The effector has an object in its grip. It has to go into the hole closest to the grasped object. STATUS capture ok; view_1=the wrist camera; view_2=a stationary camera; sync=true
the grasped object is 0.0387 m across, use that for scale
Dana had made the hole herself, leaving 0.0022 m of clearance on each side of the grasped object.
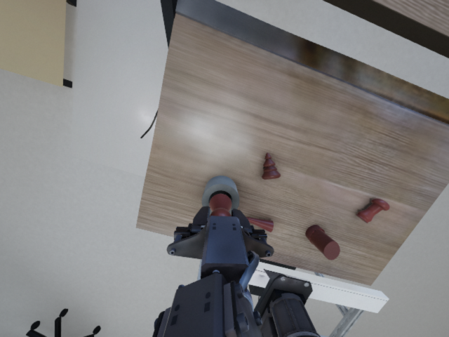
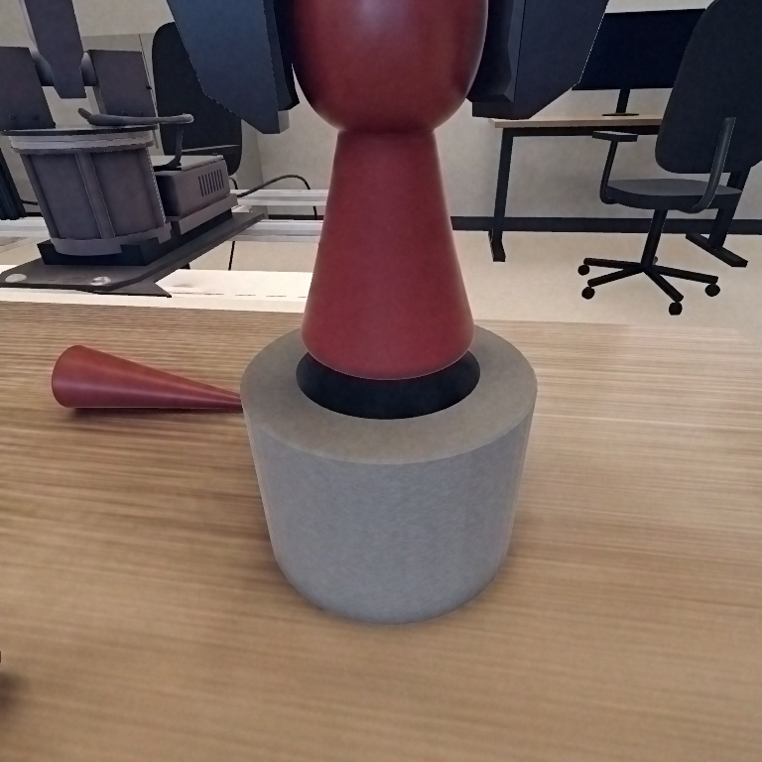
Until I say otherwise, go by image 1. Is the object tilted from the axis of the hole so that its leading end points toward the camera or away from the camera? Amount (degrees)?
5 degrees away
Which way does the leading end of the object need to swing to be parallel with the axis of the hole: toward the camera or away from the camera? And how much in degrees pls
5 degrees toward
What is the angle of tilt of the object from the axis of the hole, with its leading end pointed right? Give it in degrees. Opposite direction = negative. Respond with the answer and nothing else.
0
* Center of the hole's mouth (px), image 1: [220, 201]
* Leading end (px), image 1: [220, 203]
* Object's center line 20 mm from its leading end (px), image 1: [220, 209]
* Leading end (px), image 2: [387, 335]
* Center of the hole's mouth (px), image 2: [387, 366]
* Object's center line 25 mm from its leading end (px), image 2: [387, 224]
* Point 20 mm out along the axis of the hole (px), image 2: [386, 284]
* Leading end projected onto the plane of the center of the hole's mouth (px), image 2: [387, 366]
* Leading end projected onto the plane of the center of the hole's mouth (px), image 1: [220, 201]
